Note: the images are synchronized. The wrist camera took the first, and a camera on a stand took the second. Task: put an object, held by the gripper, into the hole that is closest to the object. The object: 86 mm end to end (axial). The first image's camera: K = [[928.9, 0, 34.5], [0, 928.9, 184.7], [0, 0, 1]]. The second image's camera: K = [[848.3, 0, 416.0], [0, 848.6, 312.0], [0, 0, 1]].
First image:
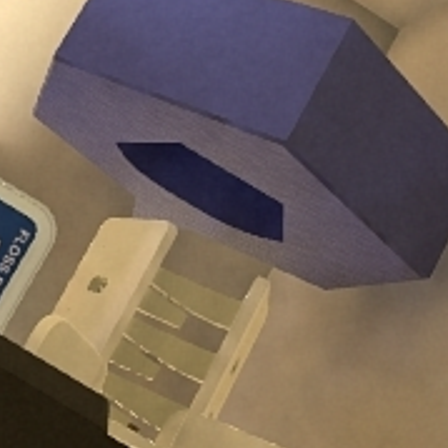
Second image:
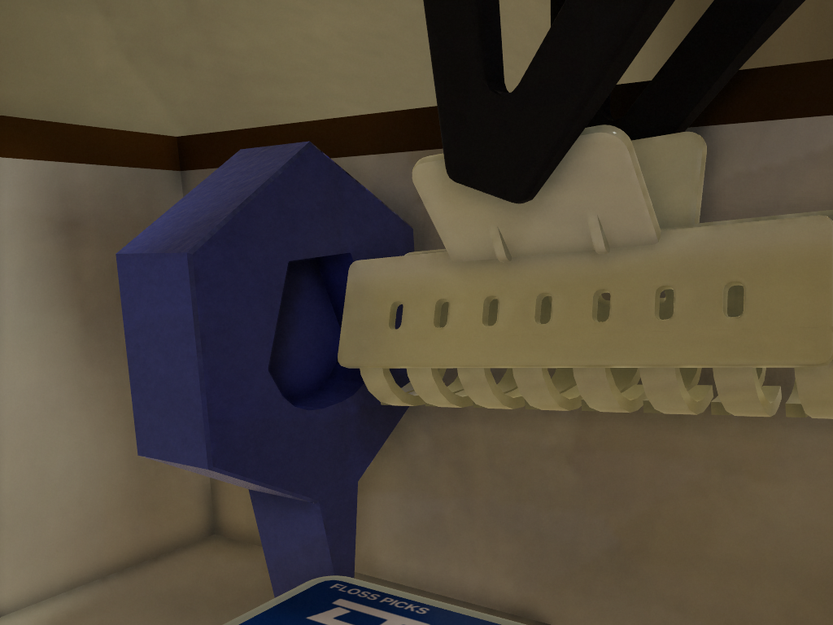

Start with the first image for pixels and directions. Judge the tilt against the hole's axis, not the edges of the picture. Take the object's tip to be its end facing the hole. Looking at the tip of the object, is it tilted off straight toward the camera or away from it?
Away
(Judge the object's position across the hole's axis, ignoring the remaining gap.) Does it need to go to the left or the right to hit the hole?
left
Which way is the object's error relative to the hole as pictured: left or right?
Right
